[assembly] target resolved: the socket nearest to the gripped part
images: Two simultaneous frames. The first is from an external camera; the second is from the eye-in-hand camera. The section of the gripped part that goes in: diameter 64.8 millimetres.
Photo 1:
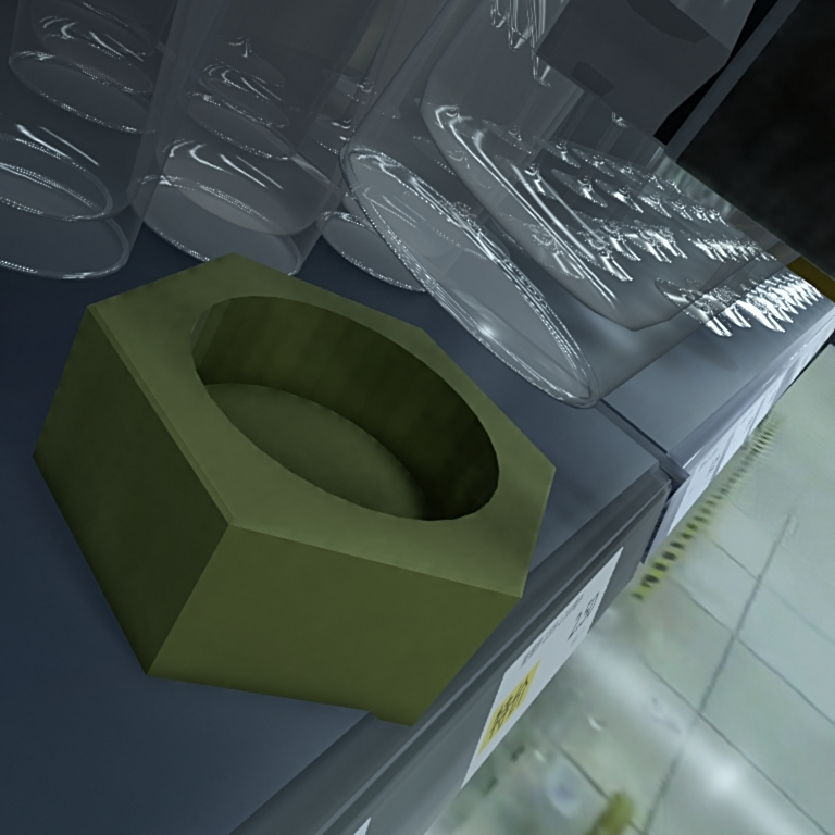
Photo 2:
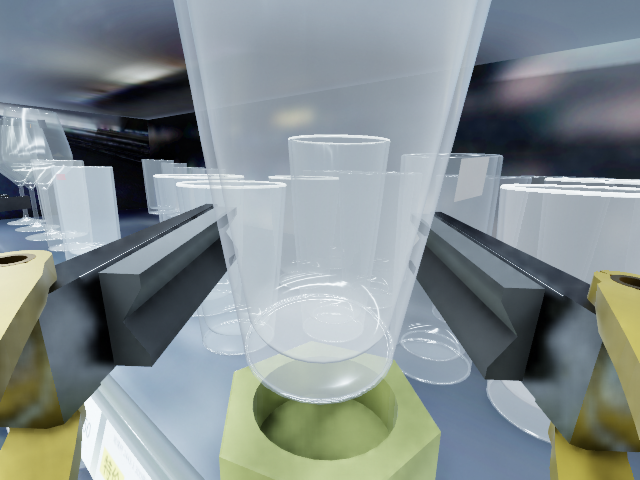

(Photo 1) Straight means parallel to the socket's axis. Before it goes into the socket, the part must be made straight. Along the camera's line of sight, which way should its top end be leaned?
Toward the camera

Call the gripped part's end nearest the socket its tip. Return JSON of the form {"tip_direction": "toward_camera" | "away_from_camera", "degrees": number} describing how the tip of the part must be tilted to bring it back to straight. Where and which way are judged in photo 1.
{"tip_direction": "away_from_camera", "degrees": 4}

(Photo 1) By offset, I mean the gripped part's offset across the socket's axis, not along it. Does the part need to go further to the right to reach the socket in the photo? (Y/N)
N

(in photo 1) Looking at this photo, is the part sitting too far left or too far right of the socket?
It's sitting too far right.

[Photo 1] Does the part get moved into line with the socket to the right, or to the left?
left

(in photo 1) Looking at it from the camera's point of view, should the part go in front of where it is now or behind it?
behind

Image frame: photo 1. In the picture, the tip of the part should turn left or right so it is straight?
right

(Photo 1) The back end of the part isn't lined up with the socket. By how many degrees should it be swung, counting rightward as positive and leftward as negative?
-13°
